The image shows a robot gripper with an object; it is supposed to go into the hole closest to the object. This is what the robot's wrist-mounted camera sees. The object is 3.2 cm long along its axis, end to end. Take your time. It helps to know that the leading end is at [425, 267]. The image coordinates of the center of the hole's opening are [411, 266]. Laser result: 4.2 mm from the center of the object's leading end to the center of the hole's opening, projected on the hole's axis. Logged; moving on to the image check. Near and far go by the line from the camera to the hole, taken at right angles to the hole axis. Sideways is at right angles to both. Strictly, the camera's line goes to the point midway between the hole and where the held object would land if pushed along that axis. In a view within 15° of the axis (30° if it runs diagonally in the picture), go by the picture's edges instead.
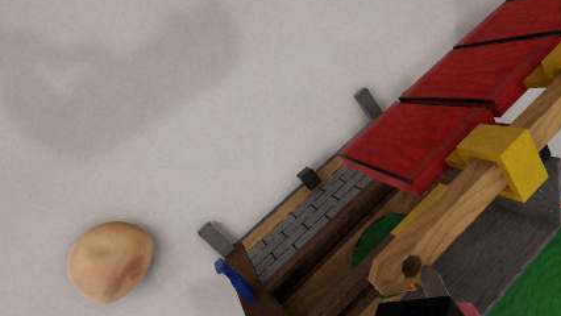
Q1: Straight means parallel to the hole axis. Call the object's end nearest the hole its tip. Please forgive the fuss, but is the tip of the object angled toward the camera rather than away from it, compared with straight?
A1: No
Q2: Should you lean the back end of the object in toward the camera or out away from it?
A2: away
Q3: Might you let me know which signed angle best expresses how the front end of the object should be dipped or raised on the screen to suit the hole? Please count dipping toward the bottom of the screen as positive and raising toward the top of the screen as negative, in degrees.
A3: +22°
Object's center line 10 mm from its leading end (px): [436, 293]
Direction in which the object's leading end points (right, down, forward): [-0.13, -0.43, 0.89]
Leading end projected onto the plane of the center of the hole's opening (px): [416, 261]
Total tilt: 23 degrees
